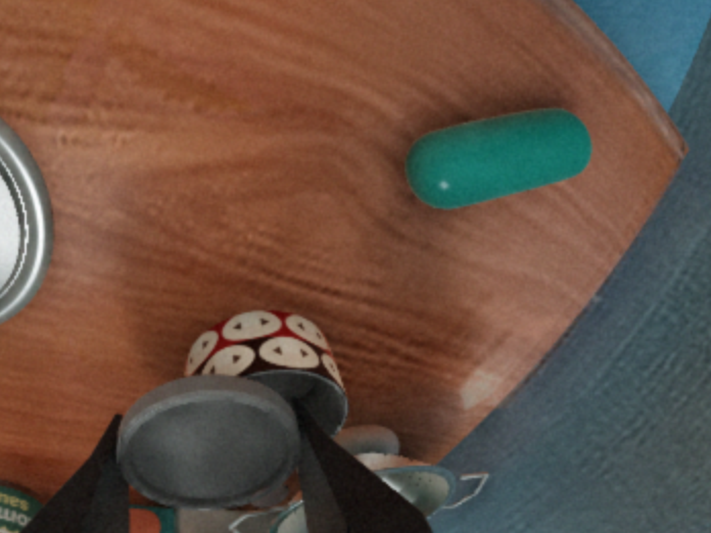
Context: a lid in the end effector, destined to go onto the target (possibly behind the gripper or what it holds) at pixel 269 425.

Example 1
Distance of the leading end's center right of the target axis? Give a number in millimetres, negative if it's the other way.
-23.6
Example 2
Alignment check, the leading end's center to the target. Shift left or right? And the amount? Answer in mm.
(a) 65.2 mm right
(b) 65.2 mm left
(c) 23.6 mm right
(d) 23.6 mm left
c
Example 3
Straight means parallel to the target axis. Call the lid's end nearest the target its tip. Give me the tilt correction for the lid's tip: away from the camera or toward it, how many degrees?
Toward the camera, 7°
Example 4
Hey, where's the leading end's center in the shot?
(208,442)
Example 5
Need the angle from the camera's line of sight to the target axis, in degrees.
55°
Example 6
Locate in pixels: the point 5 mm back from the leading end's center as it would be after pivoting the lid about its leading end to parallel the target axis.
(209,453)
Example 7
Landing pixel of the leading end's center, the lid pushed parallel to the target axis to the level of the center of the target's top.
(207,429)
